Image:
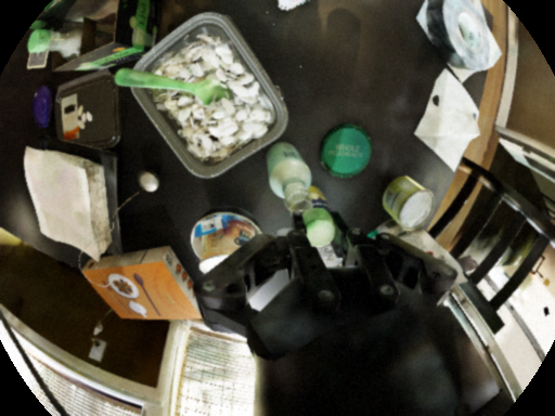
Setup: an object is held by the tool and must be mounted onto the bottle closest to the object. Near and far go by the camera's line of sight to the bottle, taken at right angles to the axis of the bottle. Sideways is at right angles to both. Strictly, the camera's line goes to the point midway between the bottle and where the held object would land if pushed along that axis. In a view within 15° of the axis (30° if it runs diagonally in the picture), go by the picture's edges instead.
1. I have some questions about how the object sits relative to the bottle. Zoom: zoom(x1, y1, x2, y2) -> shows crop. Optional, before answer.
zoom(260, 150, 370, 260)
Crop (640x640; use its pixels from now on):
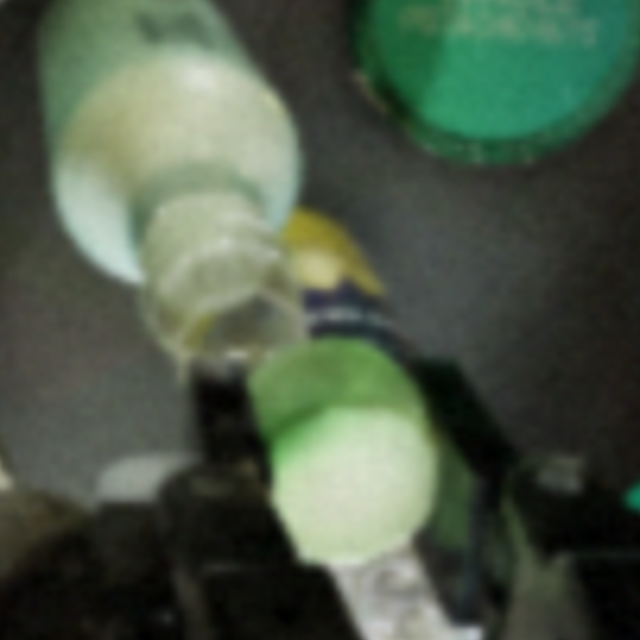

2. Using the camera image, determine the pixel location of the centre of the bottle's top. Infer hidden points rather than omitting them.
(242, 348)

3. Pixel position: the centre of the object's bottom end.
(323, 420)

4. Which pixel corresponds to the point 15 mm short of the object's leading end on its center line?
(344, 475)

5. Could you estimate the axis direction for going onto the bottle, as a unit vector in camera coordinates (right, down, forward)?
[-0.08, -0.50, 0.86]

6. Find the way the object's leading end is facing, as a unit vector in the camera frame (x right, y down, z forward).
[-0.01, -0.41, 0.91]

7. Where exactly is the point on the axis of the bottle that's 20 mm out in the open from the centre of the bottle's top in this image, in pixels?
(269, 424)

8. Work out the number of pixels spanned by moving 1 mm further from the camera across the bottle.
5.8

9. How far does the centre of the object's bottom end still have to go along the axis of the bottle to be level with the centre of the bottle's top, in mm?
15.3 mm

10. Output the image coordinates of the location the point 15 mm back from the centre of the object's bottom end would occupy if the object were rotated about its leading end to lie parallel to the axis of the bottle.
(351, 484)

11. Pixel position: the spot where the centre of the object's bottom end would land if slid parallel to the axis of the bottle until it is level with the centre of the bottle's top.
(299, 363)

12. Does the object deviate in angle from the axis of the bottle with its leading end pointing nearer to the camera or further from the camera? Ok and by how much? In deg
Further, 7°

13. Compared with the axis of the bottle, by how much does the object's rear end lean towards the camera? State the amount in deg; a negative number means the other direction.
7

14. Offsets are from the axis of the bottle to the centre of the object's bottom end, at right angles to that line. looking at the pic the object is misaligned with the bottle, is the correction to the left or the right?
to the left

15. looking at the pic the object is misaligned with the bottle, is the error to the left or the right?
to the right

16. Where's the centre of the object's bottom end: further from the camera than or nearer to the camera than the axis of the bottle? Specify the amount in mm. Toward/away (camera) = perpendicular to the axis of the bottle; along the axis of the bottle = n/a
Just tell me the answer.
Further, 6.1 mm

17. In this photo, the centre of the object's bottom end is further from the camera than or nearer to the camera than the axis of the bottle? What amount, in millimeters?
Further, 6.1 mm
